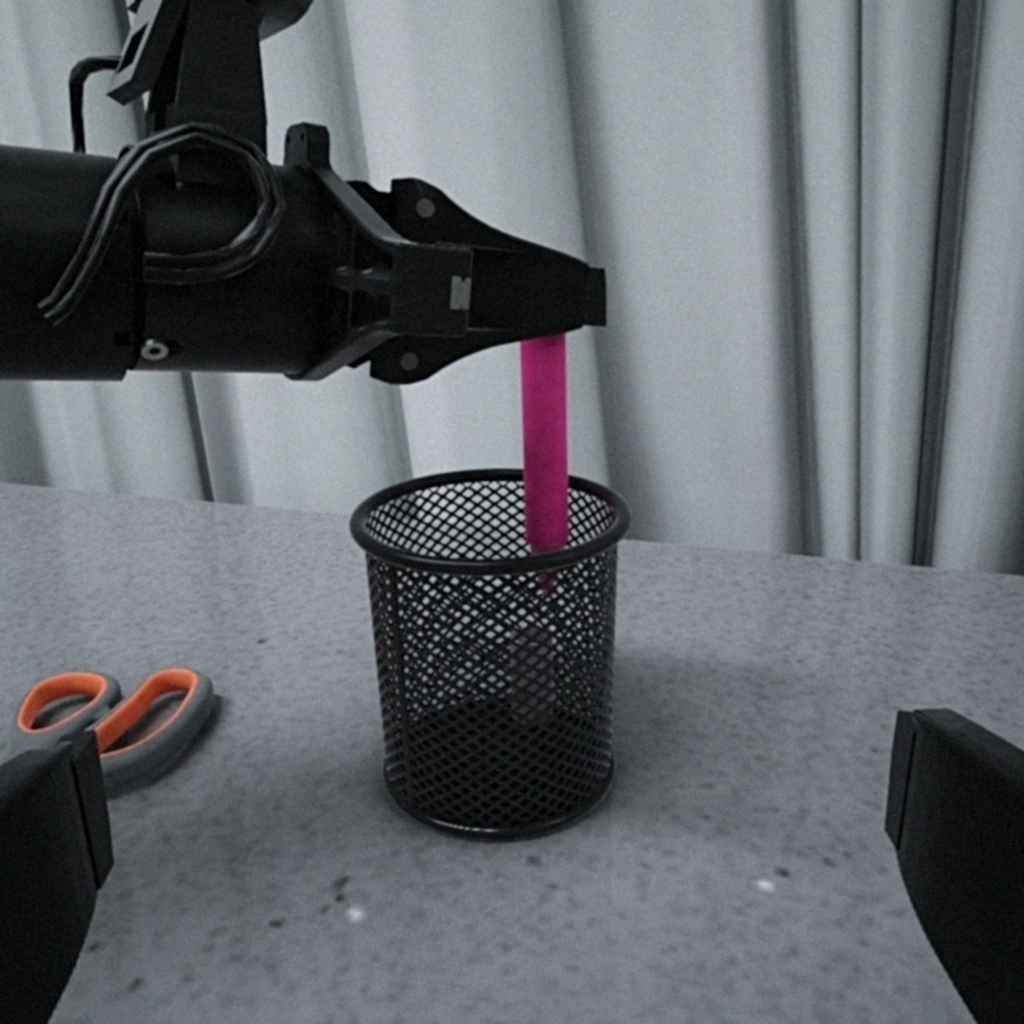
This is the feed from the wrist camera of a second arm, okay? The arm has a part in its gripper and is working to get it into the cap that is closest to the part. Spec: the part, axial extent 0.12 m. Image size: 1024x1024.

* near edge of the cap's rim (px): [531, 644]
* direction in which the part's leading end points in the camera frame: [0.03, 0.94, 0.33]
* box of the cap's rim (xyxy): [512, 626, 550, 644]

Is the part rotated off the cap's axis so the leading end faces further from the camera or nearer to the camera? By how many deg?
0°

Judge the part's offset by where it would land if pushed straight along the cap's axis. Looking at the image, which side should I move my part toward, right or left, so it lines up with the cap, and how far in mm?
Left, 6.7 mm
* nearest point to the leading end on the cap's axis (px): [530, 592]

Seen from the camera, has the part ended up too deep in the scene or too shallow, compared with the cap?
Too shallow
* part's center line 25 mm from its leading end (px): [547, 533]
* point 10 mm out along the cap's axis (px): [530, 611]

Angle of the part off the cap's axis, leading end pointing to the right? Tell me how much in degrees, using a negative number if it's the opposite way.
1
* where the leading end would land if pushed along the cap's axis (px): [549, 640]
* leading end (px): [548, 597]
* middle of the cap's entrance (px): [531, 635]
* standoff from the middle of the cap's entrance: 17.6 mm
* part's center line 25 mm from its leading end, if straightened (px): [547, 533]
